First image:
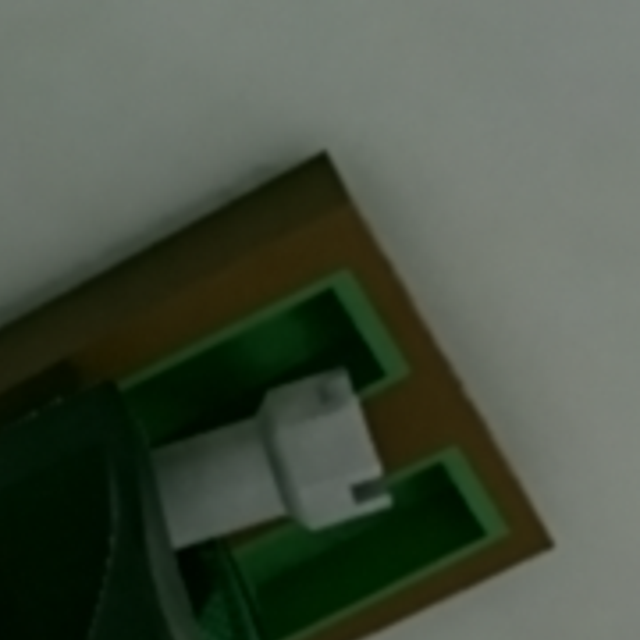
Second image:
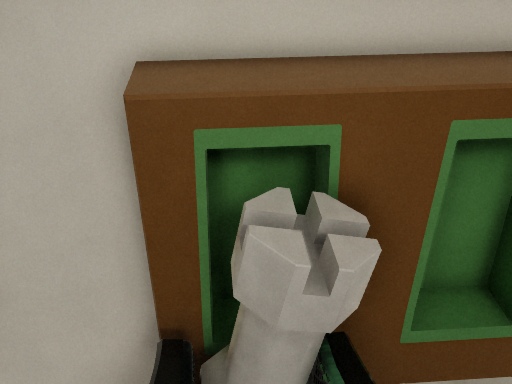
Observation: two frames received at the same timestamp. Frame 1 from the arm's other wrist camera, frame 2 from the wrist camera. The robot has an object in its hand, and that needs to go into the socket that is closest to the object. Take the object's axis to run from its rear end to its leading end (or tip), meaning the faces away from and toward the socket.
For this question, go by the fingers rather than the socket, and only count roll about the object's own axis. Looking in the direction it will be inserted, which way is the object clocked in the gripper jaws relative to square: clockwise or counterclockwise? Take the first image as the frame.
Clockwise

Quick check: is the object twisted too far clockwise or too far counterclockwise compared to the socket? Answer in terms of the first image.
clockwise

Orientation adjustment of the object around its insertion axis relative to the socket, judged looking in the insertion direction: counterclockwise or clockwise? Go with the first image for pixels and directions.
counterclockwise

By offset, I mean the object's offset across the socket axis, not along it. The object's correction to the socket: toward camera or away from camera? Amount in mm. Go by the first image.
Toward camera, 2.0 mm.

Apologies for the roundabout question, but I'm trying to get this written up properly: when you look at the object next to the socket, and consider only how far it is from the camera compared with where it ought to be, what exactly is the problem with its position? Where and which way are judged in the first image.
It's too far from the camera

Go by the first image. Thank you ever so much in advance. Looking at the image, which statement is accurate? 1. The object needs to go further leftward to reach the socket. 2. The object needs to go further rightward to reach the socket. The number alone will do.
2

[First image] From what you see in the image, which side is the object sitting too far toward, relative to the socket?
The left
